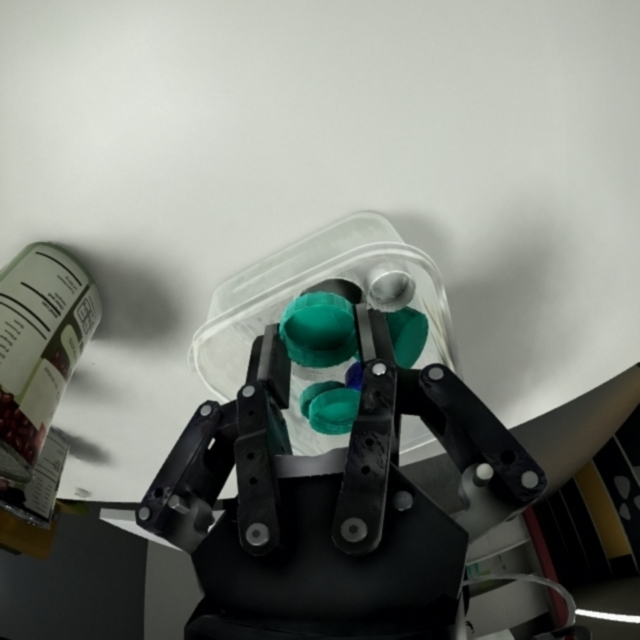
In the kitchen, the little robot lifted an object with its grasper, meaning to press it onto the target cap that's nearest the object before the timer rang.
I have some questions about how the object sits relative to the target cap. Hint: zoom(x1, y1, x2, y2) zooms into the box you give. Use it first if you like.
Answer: zoom(230, 190, 430, 390)
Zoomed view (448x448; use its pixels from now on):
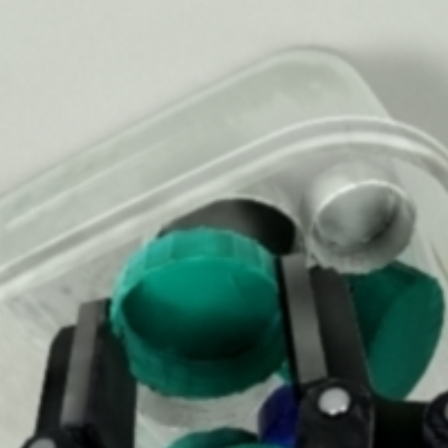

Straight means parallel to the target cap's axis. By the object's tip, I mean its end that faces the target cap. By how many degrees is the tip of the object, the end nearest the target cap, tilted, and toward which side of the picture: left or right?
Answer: 6.0° to the right

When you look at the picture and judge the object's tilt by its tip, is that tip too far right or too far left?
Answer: The tip is too far right.

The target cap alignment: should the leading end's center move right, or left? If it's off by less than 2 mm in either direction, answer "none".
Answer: Right

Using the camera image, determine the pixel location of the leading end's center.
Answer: (202, 298)

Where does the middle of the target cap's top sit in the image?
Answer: (228, 267)

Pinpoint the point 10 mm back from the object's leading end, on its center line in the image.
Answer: (203, 328)

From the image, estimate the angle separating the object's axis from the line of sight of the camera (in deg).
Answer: 40.0

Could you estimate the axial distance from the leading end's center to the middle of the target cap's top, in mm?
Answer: 10.5

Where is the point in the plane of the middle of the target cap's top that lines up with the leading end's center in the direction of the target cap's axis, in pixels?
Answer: (197, 269)

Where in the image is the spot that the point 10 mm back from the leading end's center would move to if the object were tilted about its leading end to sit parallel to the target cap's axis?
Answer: (208, 328)
